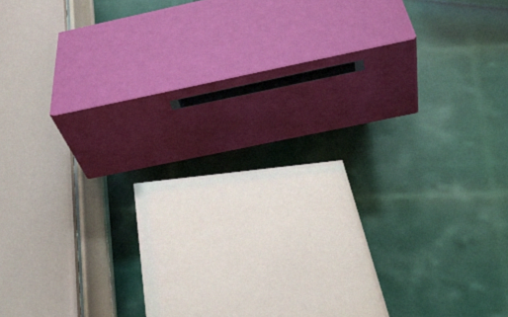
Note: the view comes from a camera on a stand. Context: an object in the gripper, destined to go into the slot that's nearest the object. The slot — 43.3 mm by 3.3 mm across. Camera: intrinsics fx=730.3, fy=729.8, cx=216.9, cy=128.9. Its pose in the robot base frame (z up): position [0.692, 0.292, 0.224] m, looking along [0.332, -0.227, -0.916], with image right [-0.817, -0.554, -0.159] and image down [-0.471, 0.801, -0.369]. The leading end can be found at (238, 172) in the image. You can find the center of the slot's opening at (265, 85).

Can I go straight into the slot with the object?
No. Swing the object's back end 4° left and 3° to the near side, pivoting on its leading end. Roll it 11° counterclockwise, as seen from its back end. Shift the object 8.8 mm right and 8.4 mm to the far side. Then slide it straight in.
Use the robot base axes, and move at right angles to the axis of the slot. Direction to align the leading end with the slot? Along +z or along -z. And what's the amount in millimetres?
-z, 8.5 mm
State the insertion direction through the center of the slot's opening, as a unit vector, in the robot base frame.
[0.63, -0.70, -0.33]
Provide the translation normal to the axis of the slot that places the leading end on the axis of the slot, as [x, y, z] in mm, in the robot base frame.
[-8.1, -3.3, -8.5]
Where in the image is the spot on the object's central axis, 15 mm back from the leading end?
(250, 235)
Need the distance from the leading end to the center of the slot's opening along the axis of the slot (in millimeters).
32.1 mm
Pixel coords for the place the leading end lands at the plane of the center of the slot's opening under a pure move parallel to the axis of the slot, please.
(225, 65)
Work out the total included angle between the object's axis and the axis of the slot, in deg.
5°
